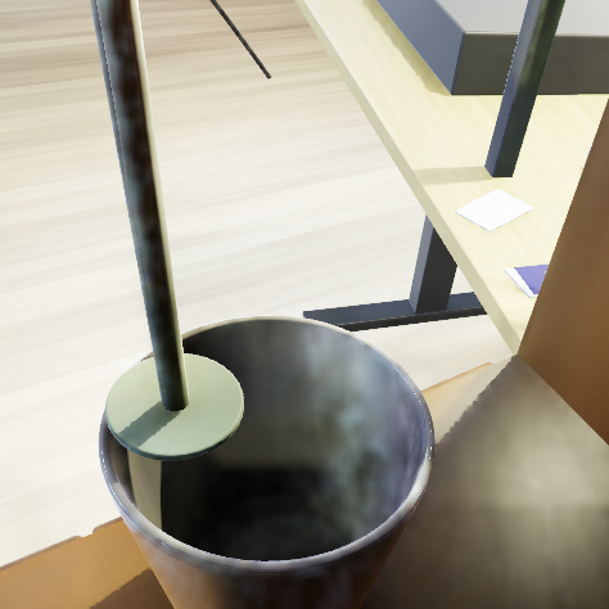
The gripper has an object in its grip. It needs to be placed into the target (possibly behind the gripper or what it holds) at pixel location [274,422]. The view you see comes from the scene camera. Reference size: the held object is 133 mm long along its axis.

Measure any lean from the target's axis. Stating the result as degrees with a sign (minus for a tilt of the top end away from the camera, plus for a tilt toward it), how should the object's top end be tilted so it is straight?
-3°
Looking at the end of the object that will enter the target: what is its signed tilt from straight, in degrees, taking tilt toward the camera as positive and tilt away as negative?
-3°
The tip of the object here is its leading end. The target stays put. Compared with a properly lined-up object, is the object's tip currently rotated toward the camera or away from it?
The tip is rotated 3° away from the camera.
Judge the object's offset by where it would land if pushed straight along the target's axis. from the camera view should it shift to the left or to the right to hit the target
to the right
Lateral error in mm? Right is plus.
-18.9 mm
